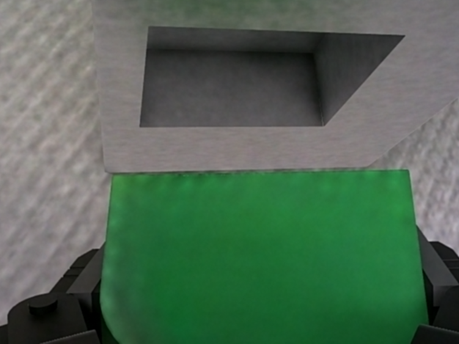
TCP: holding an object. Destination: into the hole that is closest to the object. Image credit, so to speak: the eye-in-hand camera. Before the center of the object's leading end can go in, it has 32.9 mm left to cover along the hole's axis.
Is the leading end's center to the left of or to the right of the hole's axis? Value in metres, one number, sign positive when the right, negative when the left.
-0.0006
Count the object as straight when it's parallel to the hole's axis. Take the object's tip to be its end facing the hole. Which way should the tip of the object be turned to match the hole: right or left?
Left
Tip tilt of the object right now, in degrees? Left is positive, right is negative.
-4°
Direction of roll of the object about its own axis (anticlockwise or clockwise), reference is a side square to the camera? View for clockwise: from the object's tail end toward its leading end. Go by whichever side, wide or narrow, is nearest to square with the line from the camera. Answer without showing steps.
anticlockwise
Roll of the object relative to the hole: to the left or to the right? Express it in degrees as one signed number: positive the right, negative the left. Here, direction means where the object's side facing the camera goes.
-15
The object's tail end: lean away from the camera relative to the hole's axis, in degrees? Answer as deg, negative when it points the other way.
1
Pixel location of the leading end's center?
(263, 203)
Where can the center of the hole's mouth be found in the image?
(255, 87)
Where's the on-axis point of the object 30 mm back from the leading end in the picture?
(265, 330)
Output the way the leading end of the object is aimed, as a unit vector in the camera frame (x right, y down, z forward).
[-0.01, -0.90, 0.43]
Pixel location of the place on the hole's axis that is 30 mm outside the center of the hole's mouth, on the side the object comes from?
(265, 191)
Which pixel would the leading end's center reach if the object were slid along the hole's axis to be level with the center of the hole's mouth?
(253, 88)
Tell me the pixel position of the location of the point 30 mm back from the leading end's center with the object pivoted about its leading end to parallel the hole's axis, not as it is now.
(275, 330)
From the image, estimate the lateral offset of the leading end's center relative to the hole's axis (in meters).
0.0007 m
